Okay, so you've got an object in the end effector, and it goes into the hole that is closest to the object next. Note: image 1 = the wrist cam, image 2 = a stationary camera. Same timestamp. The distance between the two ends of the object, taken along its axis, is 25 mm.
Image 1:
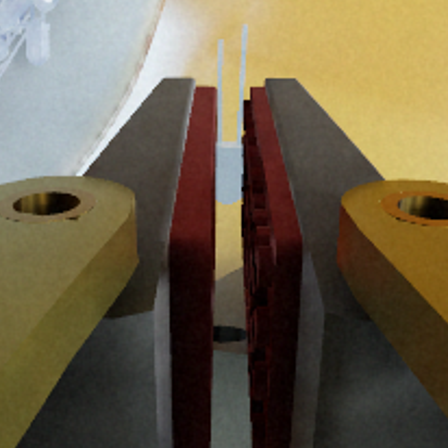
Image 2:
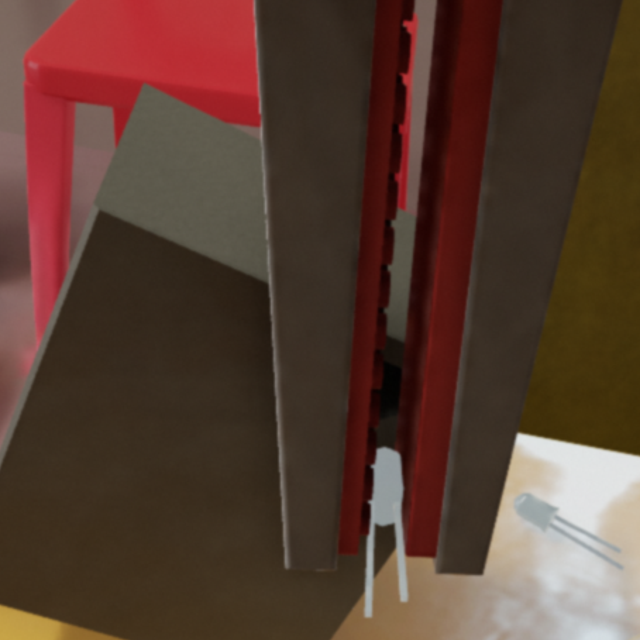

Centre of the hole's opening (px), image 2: [380, 391]
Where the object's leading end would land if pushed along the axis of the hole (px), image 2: [382, 349]
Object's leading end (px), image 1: [226, 204]
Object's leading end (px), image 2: [383, 457]
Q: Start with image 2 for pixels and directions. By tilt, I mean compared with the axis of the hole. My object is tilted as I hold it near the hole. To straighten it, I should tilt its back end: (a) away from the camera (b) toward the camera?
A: a
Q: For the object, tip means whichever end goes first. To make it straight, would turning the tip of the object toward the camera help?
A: Yes
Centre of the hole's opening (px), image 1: [220, 333]
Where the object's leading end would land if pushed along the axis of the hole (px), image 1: [223, 346]
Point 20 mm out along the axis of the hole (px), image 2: [381, 494]
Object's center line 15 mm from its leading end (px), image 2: [384, 543]
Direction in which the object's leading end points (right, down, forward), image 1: [-0.04, 0.96, 0.28]
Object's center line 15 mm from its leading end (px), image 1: [231, 98]
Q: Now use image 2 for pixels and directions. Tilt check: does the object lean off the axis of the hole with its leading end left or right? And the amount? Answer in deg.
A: 0°
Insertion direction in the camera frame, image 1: [-0.02, 0.98, 0.19]
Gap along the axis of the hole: 21.1 mm
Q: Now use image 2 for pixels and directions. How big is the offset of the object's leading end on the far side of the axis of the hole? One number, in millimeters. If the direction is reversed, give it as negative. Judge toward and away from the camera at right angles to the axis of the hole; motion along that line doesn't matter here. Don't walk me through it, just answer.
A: -6.4
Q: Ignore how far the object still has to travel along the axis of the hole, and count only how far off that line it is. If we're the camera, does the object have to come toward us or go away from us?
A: away from us
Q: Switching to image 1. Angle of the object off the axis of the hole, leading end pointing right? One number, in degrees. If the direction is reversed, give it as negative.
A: -1
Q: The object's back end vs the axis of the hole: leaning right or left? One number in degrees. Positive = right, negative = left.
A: 1
